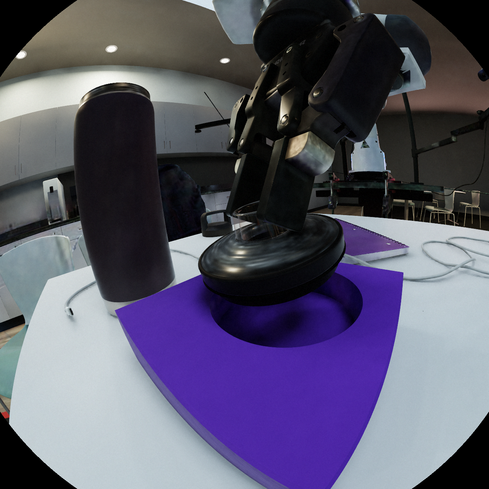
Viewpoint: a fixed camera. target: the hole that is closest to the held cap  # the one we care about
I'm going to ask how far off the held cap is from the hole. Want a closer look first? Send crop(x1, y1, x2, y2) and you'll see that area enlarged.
crop(180, 180, 450, 450)
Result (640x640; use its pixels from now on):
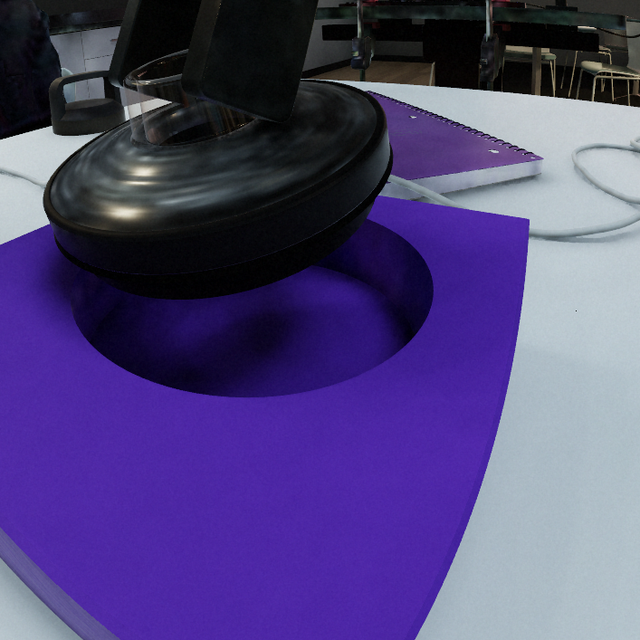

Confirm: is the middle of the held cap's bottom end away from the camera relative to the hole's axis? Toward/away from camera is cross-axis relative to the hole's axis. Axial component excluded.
Yes

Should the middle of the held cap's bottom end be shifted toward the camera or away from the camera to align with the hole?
Toward

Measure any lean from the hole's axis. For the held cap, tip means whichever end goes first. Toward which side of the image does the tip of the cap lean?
Right

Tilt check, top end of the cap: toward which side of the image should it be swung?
Right

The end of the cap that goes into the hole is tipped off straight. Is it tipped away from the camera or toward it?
away

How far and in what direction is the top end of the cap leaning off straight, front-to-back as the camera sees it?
7° toward the camera
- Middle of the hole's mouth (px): [251, 269]
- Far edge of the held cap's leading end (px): [222, 143]
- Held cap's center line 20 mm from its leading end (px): [203, 119]
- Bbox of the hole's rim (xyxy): [71, 202, 433, 397]
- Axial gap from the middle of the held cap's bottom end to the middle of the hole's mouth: 14.6 mm
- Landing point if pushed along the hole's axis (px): [227, 255]
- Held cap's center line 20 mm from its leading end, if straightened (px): [219, 113]
